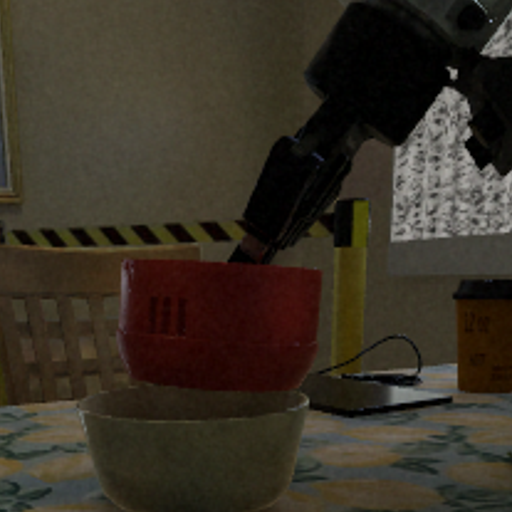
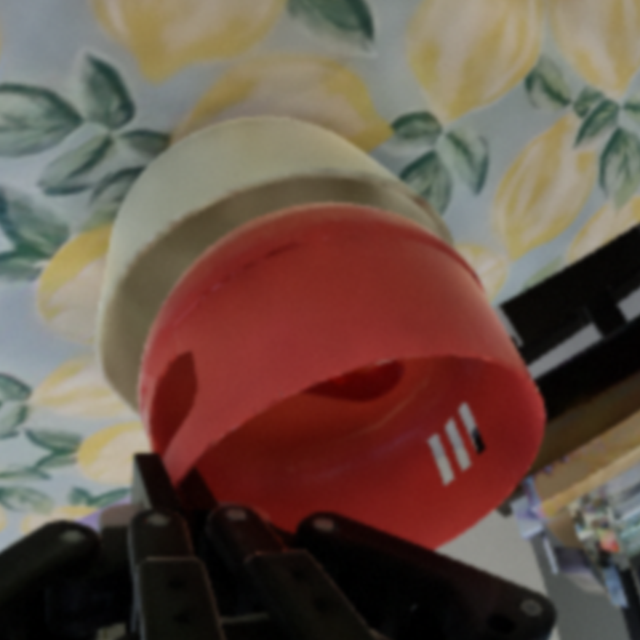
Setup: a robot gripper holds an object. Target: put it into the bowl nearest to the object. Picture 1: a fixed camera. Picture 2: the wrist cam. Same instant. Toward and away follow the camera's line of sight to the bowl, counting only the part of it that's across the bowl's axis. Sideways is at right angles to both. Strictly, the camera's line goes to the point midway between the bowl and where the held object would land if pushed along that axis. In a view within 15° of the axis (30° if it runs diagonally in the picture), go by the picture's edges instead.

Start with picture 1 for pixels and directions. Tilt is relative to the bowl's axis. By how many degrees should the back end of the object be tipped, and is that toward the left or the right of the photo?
5°, toward the left.
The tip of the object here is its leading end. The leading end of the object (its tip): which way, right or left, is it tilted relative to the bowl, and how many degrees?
Left, 5°
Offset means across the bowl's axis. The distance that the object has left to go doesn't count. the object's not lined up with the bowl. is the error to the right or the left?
to the right
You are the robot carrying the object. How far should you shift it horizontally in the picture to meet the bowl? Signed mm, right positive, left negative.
-13.3 mm
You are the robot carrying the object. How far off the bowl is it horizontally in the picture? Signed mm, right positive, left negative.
+13.3 mm
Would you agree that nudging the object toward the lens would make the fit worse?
Yes
